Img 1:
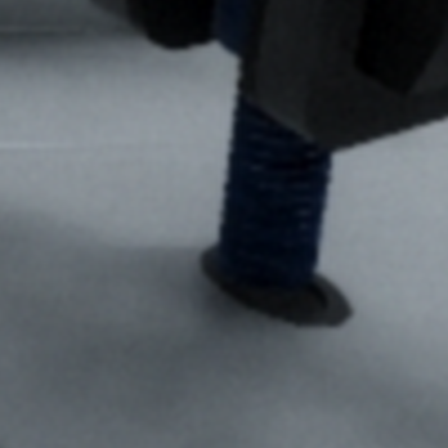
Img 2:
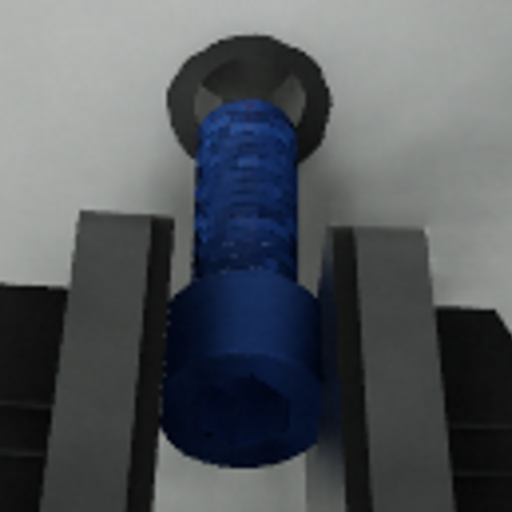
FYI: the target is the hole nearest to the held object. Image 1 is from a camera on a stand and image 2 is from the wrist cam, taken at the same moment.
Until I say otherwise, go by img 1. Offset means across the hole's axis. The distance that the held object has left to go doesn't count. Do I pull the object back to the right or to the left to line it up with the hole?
right
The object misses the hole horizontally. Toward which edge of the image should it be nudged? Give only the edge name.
right
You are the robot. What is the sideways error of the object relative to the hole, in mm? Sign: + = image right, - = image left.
-1 mm
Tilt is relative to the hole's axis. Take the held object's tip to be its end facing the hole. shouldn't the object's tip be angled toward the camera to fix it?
yes
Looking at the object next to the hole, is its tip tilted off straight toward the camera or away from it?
Its tip is tilted off away from the camera.
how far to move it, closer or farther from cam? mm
farther, 1 mm
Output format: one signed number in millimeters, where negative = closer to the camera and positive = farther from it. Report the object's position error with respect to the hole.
-1
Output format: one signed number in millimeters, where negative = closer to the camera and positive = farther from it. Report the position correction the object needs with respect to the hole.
1
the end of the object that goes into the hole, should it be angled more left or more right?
left
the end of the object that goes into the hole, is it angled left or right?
right
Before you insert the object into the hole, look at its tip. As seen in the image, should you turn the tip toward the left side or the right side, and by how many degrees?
The left side, 12 degrees
